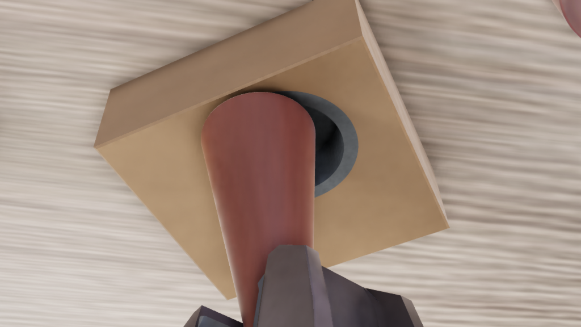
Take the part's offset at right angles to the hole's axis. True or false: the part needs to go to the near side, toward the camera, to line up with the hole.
False

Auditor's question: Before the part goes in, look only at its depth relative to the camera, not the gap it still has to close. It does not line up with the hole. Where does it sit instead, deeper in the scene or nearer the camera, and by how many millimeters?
Nearer the camera, 5.0 mm

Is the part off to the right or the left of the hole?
It's off to the left.

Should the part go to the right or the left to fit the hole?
It should go to the right.

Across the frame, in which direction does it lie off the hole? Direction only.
left

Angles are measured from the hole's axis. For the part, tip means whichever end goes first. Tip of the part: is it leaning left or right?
Left.
